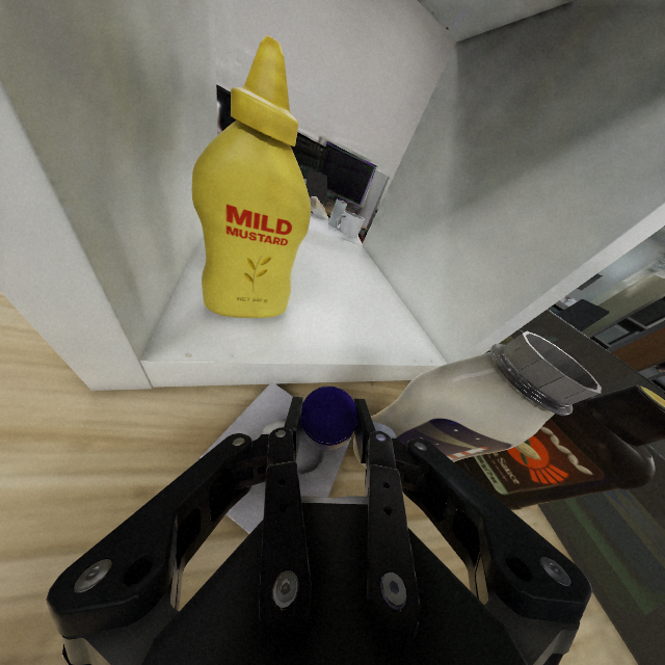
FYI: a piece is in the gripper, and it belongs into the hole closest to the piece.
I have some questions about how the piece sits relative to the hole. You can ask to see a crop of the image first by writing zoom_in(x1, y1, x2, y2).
zoom_in(240, 360, 380, 500)
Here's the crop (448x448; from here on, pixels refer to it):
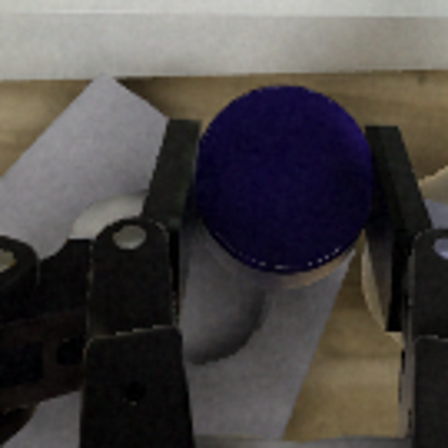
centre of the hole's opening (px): [202, 268]
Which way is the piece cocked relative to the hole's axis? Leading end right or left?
right
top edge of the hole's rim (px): [209, 189]
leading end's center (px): [281, 189]
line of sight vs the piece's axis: 16.9°
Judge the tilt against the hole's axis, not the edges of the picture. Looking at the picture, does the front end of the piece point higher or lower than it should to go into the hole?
higher
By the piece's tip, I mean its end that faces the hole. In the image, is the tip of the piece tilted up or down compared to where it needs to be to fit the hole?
up
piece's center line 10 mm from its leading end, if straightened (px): [296, 171]
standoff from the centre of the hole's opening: 39 mm
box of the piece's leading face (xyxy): [194, 106, 367, 289]
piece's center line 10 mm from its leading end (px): [284, 175]
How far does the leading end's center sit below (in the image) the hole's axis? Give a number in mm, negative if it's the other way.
-6
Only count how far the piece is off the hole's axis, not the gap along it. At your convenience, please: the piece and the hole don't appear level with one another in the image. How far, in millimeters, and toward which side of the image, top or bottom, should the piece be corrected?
Toward the bottom, 6 mm
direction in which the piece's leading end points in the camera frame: [-0.07, 0.65, 0.76]
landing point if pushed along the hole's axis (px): [233, 245]
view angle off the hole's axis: 20.8°
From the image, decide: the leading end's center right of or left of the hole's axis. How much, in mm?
right, 8 mm
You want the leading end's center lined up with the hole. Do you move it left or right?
left
